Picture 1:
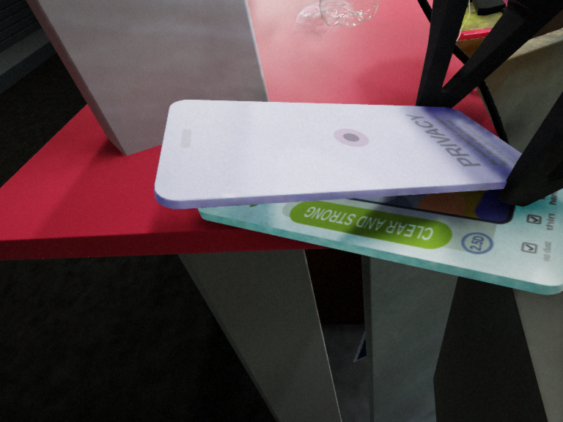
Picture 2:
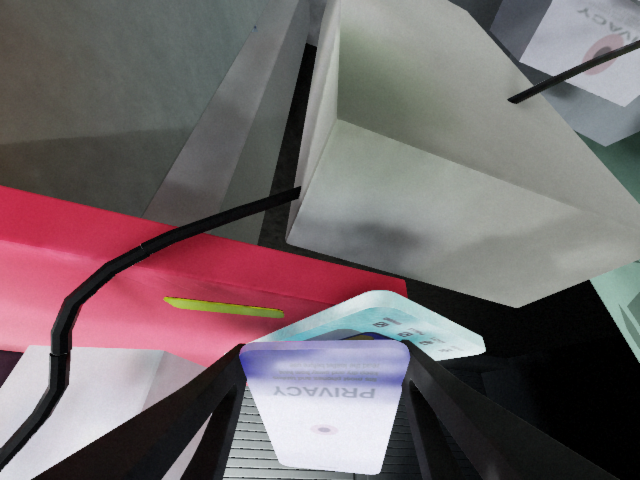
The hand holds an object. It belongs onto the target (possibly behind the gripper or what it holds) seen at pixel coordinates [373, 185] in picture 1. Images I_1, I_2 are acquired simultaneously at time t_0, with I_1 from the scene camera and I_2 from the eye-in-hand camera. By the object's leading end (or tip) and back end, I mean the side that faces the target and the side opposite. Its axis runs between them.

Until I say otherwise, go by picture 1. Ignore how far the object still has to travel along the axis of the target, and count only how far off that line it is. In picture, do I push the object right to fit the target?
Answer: Yes

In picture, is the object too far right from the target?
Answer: No

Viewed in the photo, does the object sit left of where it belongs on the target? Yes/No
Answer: Yes

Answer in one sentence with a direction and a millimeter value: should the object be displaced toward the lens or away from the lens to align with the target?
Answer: It should be displaced 6.7 mm away from the lens.

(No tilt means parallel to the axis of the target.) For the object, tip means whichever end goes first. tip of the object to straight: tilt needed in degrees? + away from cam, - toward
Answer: +6°

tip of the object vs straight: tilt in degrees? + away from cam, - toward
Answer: -6°

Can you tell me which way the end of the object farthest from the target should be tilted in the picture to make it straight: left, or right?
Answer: Left

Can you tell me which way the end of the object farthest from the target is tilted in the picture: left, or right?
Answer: Right
